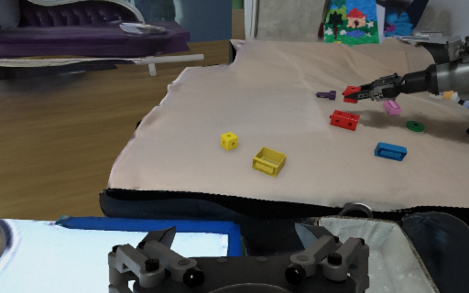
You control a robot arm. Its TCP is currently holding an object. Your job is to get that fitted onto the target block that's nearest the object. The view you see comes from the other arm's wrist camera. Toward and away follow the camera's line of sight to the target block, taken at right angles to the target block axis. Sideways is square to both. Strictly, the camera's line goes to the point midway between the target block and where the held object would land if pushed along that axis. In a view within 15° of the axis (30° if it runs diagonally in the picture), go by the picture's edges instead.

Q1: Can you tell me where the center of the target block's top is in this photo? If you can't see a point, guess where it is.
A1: [346, 114]
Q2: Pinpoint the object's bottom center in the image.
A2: [351, 100]
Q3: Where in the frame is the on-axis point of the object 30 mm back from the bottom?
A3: [352, 90]
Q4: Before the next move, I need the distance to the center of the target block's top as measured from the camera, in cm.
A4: 83.3 cm
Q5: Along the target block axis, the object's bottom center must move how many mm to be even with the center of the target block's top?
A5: Can't tell exactly from this far: probably 16 to 101 mm. A closer look would help.
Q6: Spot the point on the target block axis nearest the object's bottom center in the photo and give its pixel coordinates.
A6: [350, 100]
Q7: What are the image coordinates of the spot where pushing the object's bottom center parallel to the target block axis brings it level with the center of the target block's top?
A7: [347, 115]
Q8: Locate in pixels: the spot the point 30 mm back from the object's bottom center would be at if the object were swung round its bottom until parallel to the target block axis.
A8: [354, 90]
